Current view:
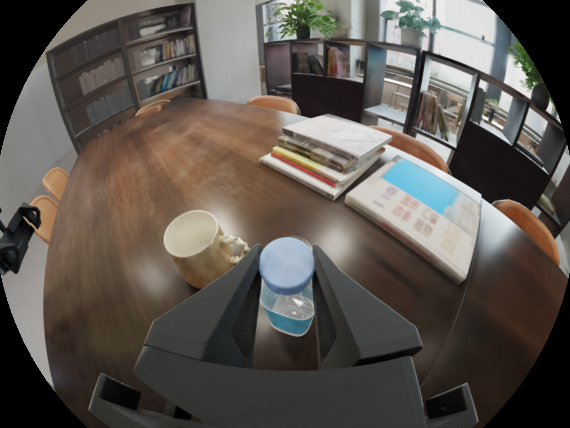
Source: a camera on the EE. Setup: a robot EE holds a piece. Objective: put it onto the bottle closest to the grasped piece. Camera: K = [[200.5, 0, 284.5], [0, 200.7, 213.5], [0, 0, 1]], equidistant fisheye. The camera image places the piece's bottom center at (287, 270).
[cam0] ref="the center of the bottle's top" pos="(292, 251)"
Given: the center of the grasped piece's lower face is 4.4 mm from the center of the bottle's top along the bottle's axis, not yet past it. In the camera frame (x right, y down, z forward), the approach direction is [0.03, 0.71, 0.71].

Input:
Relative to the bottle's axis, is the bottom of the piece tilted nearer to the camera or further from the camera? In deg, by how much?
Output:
Further, 11 degrees

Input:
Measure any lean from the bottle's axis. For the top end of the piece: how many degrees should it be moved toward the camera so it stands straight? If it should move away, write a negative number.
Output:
-11°

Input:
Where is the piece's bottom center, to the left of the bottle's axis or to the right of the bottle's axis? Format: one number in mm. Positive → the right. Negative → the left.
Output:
-3.9

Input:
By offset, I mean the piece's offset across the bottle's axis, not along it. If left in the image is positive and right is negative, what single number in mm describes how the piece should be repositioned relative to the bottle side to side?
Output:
-3.9 mm

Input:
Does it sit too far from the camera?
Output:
No.

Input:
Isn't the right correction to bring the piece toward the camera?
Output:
No

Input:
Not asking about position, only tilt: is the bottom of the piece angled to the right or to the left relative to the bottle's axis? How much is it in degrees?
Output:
0 degrees

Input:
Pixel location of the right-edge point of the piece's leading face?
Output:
(312, 270)

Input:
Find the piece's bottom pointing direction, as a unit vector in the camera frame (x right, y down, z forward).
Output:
[0.02, 0.56, 0.83]

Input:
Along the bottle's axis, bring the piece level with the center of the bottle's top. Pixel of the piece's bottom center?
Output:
(287, 274)

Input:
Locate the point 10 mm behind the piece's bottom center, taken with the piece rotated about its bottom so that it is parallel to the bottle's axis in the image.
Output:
(286, 262)
